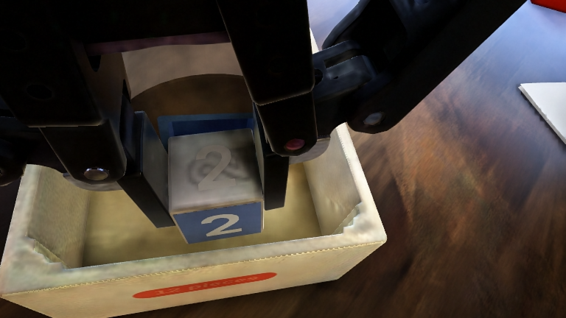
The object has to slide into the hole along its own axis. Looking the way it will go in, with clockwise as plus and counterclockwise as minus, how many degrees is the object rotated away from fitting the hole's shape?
-7°

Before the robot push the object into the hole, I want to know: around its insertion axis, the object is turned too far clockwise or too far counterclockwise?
Too far counterclockwise

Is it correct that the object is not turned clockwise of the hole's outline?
Yes

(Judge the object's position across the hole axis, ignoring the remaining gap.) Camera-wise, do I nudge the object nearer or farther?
nearer

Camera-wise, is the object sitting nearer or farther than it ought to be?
farther

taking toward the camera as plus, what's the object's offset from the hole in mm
-2.4 mm
